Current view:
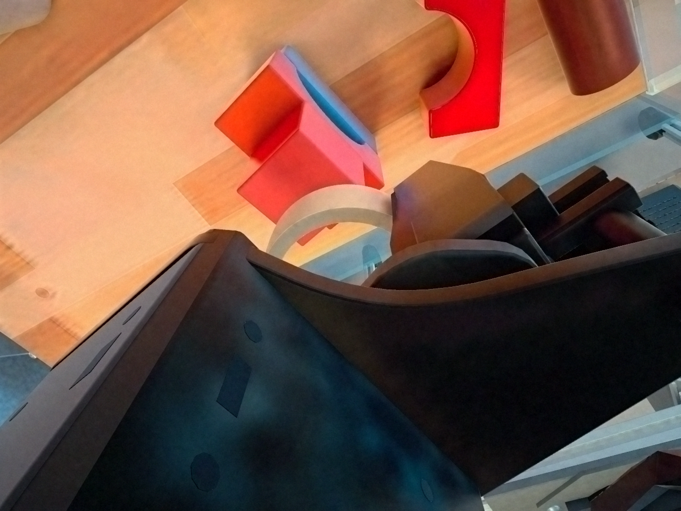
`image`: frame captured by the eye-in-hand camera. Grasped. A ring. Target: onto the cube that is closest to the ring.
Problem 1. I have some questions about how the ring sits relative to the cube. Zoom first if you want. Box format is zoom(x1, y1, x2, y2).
zoom(230, 50, 550, 370)
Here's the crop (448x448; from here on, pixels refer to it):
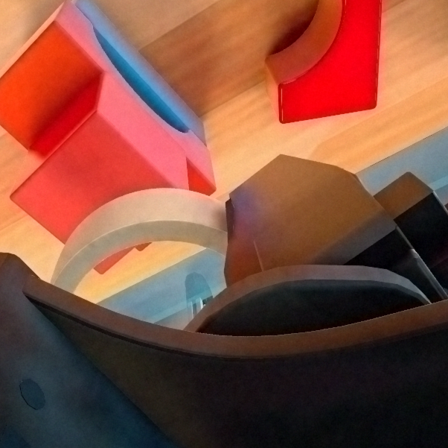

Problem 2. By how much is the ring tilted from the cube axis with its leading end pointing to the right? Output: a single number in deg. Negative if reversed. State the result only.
1

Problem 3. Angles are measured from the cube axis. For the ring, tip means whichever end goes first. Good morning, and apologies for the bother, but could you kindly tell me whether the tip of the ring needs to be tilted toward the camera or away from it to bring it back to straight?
Toward

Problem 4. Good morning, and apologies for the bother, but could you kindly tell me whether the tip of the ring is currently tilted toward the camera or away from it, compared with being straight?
Away

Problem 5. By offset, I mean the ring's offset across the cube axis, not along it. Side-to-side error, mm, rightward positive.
14.3 mm

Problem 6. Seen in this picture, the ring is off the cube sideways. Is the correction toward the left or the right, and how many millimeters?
Toward the left, 14.3 mm

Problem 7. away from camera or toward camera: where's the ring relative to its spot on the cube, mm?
away from camera, 1.5 mm
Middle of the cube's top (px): (99, 200)
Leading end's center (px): (164, 293)
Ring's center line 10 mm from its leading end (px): (165, 320)
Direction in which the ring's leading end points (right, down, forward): [0.00, -0.46, 0.89]
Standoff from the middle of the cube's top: 32.3 mm
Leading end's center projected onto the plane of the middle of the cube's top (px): (162, 210)
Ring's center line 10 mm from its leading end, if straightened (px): (165, 327)
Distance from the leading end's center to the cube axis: 14.4 mm
